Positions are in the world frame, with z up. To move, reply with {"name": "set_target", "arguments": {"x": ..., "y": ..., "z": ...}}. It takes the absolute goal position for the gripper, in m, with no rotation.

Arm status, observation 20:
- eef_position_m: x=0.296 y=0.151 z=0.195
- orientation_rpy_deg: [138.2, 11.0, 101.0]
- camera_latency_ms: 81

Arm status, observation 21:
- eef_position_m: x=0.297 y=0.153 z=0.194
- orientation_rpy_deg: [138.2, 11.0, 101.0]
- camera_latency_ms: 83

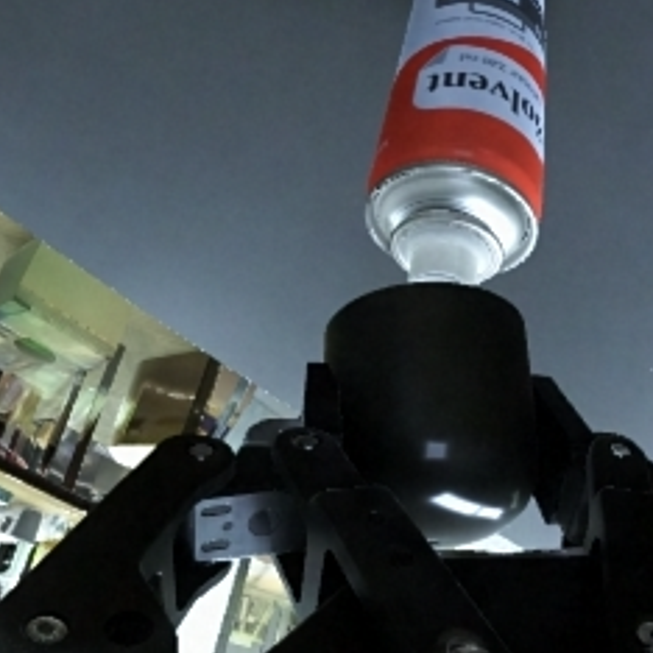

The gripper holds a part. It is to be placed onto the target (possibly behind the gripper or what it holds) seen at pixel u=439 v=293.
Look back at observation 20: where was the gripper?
x=0.296 y=0.151 z=0.195
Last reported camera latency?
83 ms
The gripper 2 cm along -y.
{"name": "set_target", "arguments": {"x": 0.297, "y": 0.133, "z": 0.194}}
